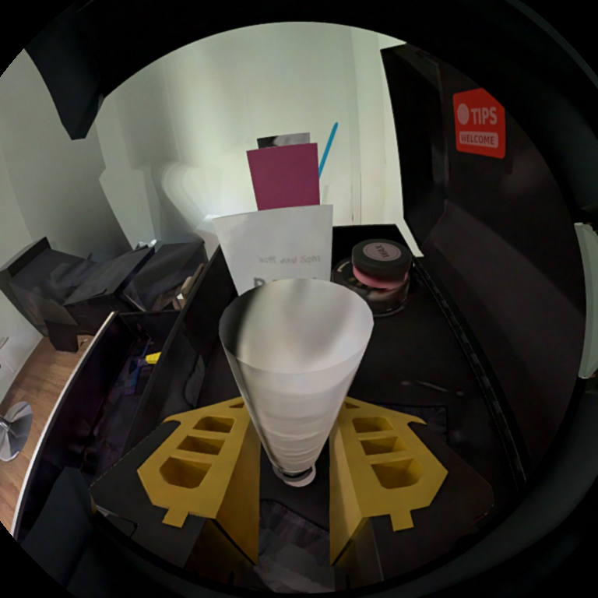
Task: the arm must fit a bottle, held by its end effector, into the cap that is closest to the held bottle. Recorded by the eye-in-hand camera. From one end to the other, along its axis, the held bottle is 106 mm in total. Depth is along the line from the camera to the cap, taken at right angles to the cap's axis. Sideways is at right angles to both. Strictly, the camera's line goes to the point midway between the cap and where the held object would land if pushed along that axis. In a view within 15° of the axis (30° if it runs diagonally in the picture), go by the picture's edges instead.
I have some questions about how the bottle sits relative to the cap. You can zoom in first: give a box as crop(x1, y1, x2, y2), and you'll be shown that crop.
crop(230, 420, 330, 520)
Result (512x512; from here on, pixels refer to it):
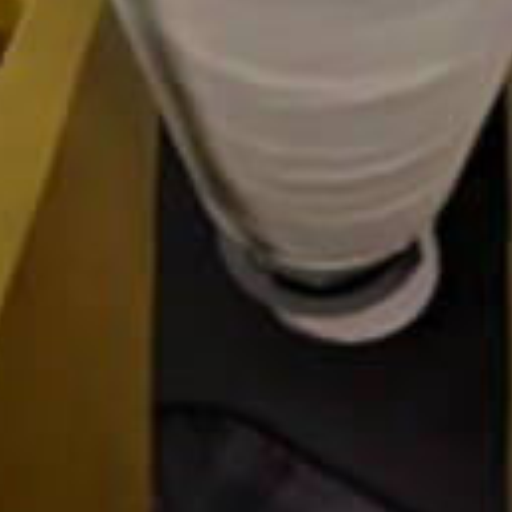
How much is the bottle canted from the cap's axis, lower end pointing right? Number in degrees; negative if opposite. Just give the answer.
-6.7
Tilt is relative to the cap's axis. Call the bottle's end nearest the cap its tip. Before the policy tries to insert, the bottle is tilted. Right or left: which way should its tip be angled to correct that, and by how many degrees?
Right, 6.7 degrees
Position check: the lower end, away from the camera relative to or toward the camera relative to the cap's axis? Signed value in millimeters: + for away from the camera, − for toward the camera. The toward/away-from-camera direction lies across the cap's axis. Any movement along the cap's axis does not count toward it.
-0.2
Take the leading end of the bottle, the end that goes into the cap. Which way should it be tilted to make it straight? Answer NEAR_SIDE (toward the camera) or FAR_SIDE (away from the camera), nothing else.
NEAR_SIDE
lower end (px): (320, 212)
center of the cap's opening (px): (324, 218)
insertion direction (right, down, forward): [0.10, 0.78, 0.62]
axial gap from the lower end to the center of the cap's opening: 3.6 mm
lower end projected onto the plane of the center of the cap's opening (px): (324, 220)
